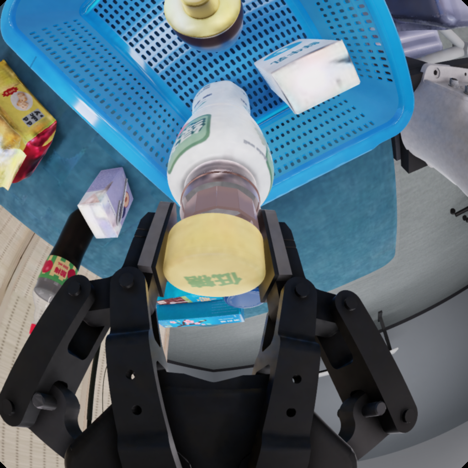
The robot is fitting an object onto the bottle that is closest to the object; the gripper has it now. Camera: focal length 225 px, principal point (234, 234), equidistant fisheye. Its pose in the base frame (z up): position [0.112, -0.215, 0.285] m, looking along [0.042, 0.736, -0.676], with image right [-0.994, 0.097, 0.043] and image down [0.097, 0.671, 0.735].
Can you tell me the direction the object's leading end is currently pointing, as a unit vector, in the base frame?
[-0.04, -0.10, -0.99]
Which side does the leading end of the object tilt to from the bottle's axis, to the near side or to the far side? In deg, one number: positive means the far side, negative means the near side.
-6
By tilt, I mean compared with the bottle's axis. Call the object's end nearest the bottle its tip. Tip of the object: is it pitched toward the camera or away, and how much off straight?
Toward, 6°
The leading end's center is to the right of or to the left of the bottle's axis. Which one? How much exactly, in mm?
left, 2.2 mm
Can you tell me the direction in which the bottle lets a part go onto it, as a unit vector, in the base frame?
[0.00, 0.00, -1.00]
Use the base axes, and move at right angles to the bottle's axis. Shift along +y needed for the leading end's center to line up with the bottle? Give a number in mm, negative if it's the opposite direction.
+0.1
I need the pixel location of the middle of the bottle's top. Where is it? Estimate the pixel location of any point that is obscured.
(220, 235)
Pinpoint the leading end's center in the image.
(215, 244)
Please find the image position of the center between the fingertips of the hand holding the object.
(215, 227)
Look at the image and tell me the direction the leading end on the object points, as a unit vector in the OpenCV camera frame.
[-0.01, -0.80, 0.59]
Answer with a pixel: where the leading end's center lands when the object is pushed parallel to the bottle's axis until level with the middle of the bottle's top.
(215, 236)
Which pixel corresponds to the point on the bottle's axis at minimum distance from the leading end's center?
(220, 243)
